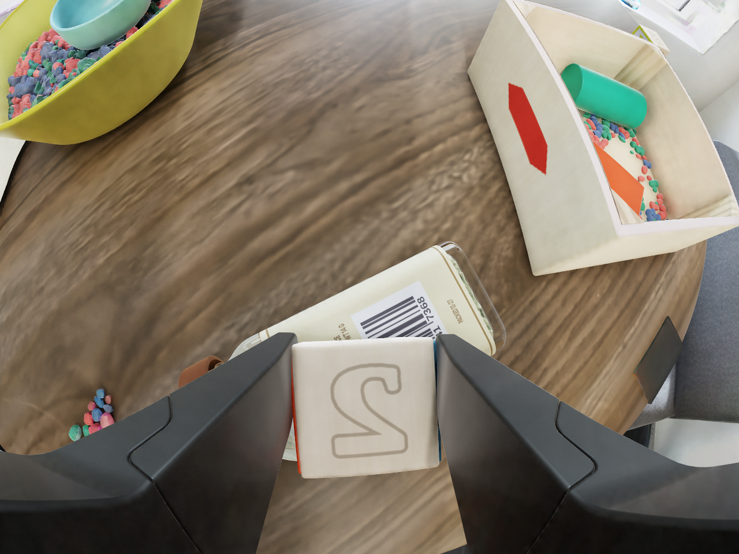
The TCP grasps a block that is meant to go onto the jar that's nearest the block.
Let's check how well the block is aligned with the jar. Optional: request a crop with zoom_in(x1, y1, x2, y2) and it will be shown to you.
zoom_in(120, 104, 570, 554)
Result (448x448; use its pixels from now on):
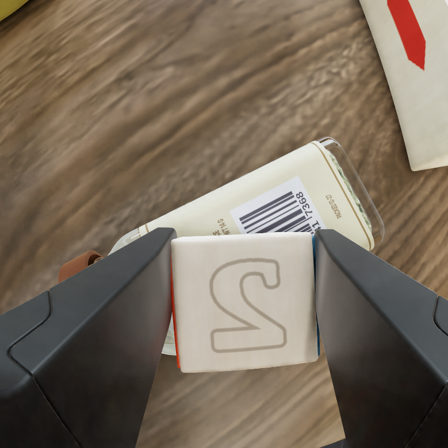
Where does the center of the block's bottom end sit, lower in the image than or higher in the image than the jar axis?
Lower
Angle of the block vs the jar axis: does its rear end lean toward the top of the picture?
No
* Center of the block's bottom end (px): (234, 284)
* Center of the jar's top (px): (238, 251)
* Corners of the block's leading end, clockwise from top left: (177, 236), (285, 231), (290, 328), (184, 335)
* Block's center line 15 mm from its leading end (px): (239, 293)
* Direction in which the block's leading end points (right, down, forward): [-0.10, 0.17, 0.98]
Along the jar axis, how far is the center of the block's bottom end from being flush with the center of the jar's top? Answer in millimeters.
Hard to tell when looking along the axis: about 0 to 8 mm. A side view would help.
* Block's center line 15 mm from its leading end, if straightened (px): (238, 290)
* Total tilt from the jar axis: 2.7 degrees
